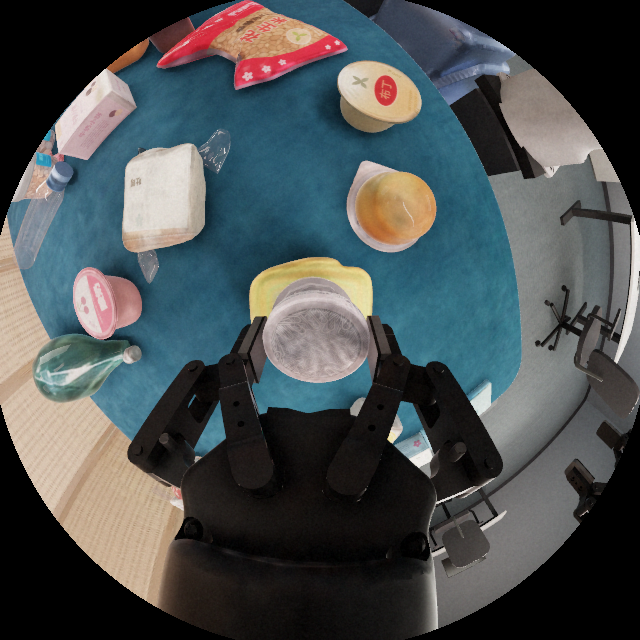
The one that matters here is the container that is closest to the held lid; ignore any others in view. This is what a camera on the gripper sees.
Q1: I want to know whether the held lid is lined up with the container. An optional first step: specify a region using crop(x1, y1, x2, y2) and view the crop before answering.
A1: crop(260, 240, 420, 400)
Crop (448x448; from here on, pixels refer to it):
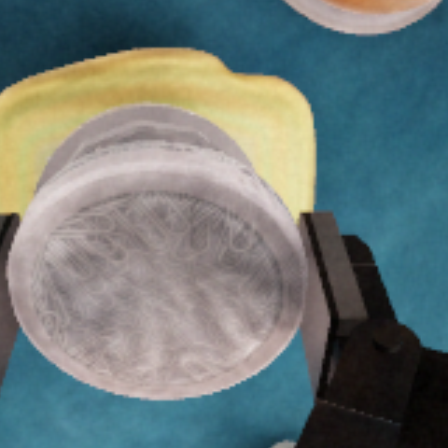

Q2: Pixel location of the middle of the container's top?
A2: (152, 234)

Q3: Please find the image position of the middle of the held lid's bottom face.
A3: (158, 271)

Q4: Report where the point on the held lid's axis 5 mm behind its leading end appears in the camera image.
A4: (157, 286)

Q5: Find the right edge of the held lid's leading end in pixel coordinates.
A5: (303, 253)

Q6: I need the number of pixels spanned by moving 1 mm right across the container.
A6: 4.0

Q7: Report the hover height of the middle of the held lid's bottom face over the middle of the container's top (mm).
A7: 24.4 mm

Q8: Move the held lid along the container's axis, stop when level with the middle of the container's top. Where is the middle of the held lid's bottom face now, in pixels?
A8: (149, 231)

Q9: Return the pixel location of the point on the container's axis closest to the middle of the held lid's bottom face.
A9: (161, 275)

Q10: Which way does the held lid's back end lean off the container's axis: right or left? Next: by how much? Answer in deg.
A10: left, 10 degrees

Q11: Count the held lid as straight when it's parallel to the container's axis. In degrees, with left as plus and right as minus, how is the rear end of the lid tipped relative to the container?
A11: +10°

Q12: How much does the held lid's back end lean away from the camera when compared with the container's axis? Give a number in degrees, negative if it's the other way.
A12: 11

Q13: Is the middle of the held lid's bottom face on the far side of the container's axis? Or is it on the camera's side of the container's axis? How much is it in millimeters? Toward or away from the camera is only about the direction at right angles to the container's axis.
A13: camera's side, 0.9 mm
